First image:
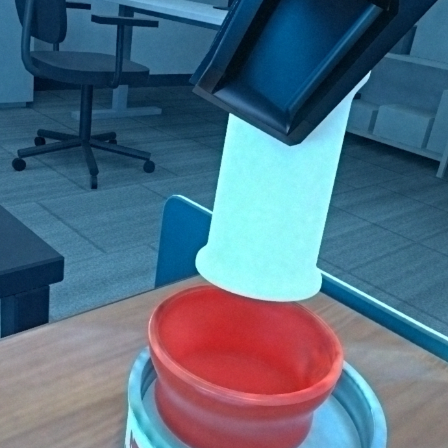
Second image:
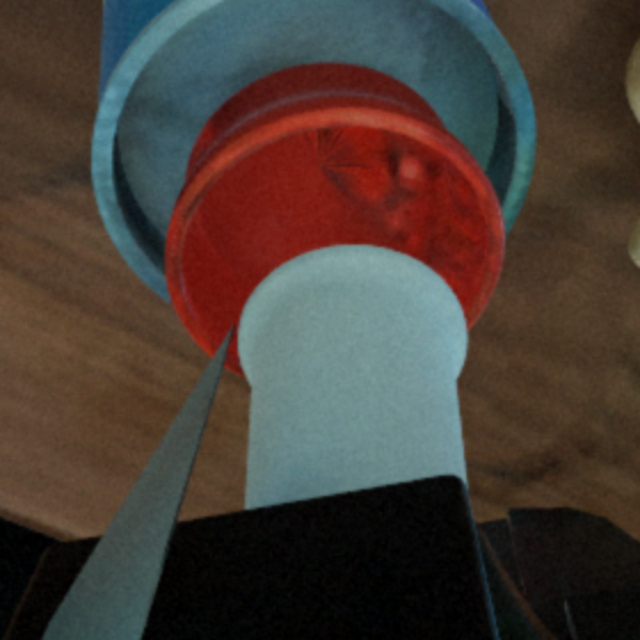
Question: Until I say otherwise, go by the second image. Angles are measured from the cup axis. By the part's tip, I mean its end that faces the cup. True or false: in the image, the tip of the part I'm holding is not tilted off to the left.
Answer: True
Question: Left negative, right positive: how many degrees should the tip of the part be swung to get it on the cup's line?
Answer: -6°
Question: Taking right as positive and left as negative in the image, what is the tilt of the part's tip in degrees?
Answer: 6°
